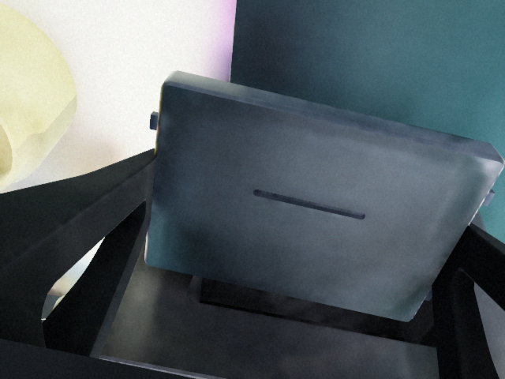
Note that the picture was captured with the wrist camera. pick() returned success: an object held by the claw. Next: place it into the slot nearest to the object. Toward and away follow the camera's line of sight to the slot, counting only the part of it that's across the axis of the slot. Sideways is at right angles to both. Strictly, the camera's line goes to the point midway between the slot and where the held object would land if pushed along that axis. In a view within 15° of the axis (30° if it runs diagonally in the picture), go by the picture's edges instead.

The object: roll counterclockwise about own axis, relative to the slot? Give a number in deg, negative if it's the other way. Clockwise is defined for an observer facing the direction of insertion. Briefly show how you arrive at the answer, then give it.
Across its leading end, its midline runs from (151, 247) to (404, 303)
Matched to the slot, that would run from (152, 247) to (404, 303)
So it's rolled about 0°
Final answer: 0
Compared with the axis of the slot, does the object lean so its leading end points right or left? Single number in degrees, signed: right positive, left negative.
-1
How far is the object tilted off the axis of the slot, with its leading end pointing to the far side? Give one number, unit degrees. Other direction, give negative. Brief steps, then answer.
If it were straight, the object would be seen about 39° from end-on
It's seen about 47° from end-on
Its tail end leans 47 - 39 = 8° to the far side, so its leading end points to the near side
Final answer: -8
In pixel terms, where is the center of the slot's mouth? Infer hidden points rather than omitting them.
(330, 297)
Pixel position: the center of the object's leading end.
(279, 275)
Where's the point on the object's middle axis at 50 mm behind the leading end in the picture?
(328, 128)
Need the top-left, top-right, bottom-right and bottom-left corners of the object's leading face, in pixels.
(159, 230), (400, 283), (410, 325), (143, 266)
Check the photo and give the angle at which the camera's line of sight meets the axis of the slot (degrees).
39°
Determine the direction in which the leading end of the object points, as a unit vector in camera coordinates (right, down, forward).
[-0.20, 0.81, 0.55]
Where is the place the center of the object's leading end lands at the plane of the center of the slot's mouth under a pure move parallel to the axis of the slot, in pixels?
(275, 288)
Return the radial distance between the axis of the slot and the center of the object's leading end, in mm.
17.3 mm
